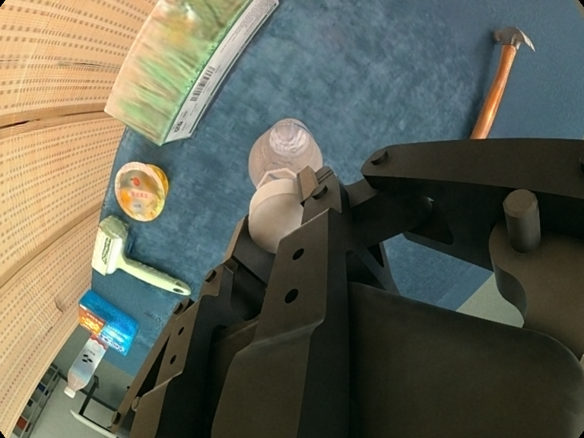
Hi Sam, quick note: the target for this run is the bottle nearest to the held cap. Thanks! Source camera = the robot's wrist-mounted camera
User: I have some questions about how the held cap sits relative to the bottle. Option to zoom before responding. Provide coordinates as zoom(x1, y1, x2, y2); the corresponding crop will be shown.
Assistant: zoom(220, 140, 330, 250)
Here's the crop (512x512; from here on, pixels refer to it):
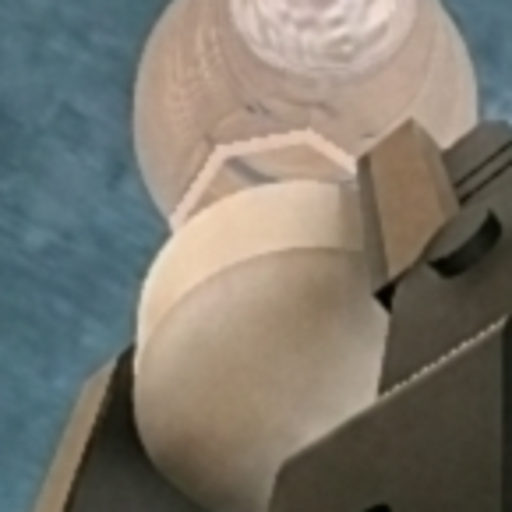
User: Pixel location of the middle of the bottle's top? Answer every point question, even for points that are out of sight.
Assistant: [286, 242]
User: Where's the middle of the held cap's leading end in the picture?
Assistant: [295, 324]
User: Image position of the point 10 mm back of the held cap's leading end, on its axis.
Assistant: [304, 381]
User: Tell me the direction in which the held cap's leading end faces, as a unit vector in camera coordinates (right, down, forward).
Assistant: [-0.11, -0.55, 0.83]
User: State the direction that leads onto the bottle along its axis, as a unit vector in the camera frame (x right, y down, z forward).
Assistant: [0.01, -0.43, 0.90]
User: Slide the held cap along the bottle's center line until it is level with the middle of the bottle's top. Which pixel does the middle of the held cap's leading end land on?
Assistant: [300, 278]
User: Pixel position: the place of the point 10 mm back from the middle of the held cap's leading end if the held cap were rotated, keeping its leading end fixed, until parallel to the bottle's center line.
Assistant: [290, 368]
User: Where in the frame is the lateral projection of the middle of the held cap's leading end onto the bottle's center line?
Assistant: [279, 284]
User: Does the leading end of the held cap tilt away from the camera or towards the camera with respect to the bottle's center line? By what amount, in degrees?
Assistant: 7 degrees towards
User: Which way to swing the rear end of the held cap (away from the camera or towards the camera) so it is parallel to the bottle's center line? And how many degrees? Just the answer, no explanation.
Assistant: 7 degrees towards
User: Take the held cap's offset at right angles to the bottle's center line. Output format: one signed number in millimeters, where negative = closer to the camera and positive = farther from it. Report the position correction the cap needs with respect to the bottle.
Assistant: -4
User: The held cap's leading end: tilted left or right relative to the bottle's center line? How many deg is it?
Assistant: 8 degrees left
